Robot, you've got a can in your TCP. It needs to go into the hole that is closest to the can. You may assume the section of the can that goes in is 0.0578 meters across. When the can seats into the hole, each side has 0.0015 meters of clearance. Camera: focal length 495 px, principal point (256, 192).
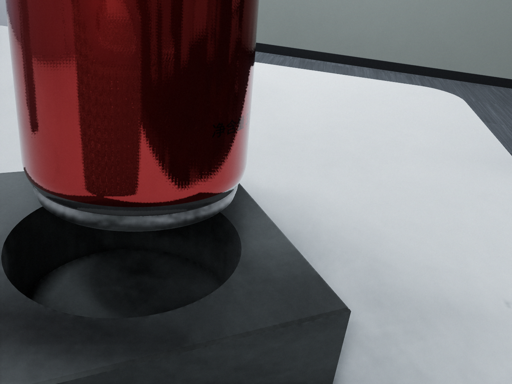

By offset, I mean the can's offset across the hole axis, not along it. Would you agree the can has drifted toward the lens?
No
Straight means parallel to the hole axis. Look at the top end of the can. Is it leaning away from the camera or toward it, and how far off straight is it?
Away from the camera, 5 degrees
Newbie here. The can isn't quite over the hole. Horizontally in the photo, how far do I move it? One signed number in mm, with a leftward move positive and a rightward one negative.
+3.2 mm
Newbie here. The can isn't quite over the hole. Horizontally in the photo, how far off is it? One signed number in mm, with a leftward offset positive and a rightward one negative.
-3.2 mm
